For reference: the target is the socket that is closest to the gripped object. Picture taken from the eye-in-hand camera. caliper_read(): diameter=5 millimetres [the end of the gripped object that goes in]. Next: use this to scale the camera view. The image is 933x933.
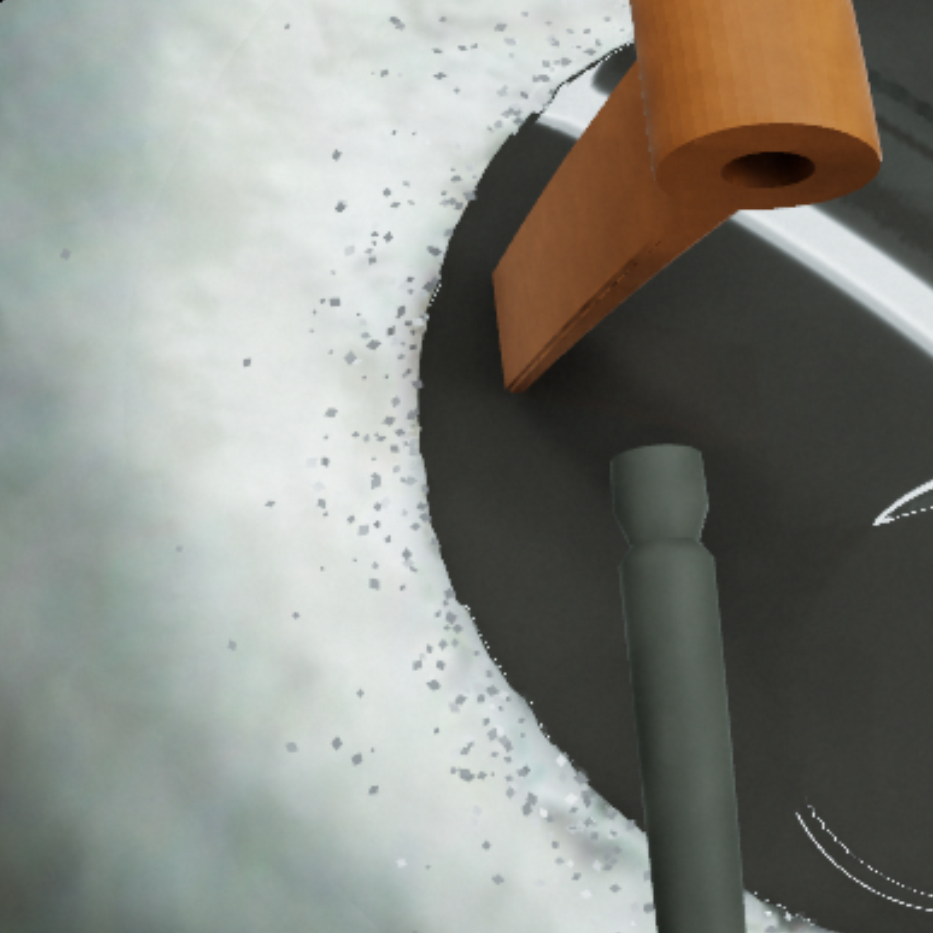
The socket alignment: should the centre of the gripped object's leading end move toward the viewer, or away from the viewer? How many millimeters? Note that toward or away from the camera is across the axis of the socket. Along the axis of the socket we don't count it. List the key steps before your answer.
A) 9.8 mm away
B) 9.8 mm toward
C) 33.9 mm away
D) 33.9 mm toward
Leading end at (655, 458), socket at (768, 170)
Gap along the axis ≈ 22.2 mm
Pushed straight in, it lands at (615, 117)
Its miss has a component of 67.7 px toward the viewer
Scale that way ≈ 6.92 px/mm
Offset = 67.7 / 6.92 = 9.8 mm
Answer: A
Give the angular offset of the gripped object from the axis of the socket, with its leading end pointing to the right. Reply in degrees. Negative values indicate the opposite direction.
0
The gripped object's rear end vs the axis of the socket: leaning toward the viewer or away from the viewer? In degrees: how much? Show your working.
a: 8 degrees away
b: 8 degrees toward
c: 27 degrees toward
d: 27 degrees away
If it were straight, the gripped object would be seen about 81° from end-on
It's seen about 73° from end-on
Its rear end leans 81 - 73 = 8° toward the viewer, so its leading end points away from the viewer
Answer: b
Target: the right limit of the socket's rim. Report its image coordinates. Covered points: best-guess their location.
(815, 169)
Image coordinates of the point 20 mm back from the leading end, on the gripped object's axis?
(691, 817)
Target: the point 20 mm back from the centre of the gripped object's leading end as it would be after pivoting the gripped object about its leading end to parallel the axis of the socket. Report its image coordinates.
(693, 807)
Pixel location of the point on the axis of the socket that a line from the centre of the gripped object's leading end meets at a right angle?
(803, 468)
